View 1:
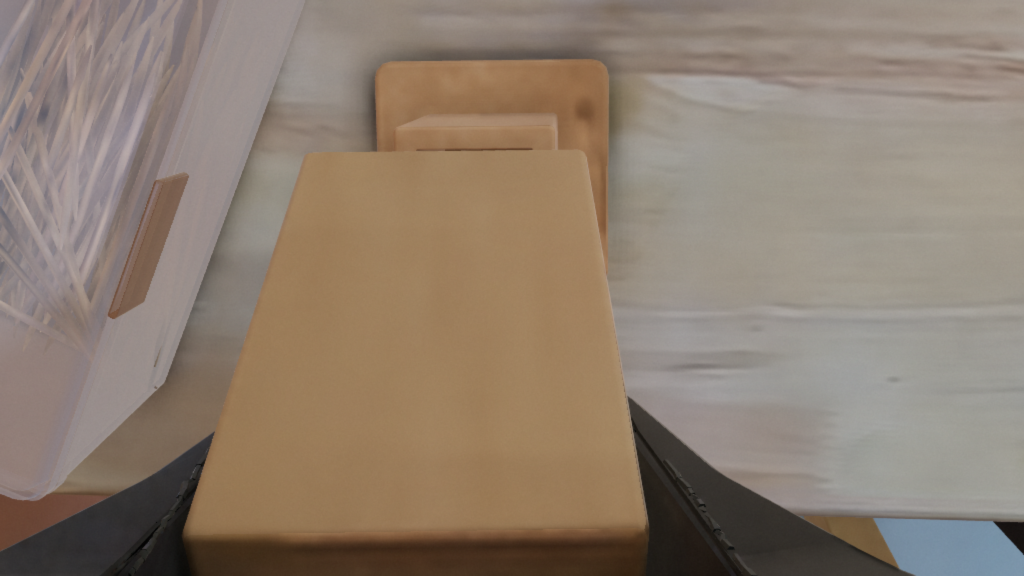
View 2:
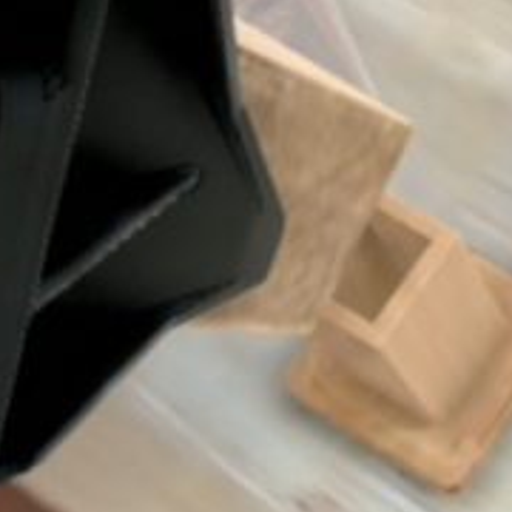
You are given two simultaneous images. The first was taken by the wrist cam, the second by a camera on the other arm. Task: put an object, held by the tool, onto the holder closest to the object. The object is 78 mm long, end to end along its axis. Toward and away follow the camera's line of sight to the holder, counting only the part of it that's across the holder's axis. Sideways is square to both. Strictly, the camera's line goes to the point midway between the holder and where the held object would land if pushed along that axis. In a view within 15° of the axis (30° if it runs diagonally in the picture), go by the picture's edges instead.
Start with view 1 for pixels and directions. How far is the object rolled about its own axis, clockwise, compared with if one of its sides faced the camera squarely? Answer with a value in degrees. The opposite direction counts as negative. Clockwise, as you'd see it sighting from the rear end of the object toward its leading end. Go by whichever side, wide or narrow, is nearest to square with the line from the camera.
-5
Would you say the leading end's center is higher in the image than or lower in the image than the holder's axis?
Lower
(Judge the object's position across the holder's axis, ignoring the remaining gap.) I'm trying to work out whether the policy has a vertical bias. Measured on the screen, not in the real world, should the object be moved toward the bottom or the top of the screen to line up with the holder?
Top
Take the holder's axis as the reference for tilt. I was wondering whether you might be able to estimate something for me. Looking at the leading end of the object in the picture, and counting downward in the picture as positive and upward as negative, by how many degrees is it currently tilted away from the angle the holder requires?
-21°
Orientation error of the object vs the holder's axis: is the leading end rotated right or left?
Left
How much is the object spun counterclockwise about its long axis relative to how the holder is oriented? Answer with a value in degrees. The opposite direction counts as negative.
0
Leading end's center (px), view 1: (450, 270)
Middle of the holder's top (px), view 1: (475, 205)
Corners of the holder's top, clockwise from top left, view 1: (391, 125), (556, 124), (556, 284), (396, 284)
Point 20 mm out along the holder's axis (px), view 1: (466, 220)
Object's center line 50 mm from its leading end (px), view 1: (439, 489)
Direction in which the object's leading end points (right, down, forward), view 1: [-0.02, -0.54, 0.84]
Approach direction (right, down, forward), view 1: [0.05, -0.20, 0.98]
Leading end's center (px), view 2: (270, 176)
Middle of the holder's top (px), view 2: (360, 256)
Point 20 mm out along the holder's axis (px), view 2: (328, 212)
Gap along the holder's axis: 41.2 mm
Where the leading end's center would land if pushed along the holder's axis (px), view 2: (344, 273)
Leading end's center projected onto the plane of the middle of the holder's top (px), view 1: (471, 231)
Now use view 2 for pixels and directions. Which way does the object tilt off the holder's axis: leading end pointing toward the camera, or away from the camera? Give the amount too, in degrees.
Away, 11°
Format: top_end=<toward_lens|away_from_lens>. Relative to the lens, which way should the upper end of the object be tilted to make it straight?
top_end=away_from_lens
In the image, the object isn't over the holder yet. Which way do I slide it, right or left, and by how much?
Right, 4.9 mm
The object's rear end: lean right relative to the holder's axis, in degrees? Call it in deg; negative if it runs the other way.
-19
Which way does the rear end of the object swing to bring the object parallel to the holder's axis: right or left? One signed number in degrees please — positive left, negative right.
-19
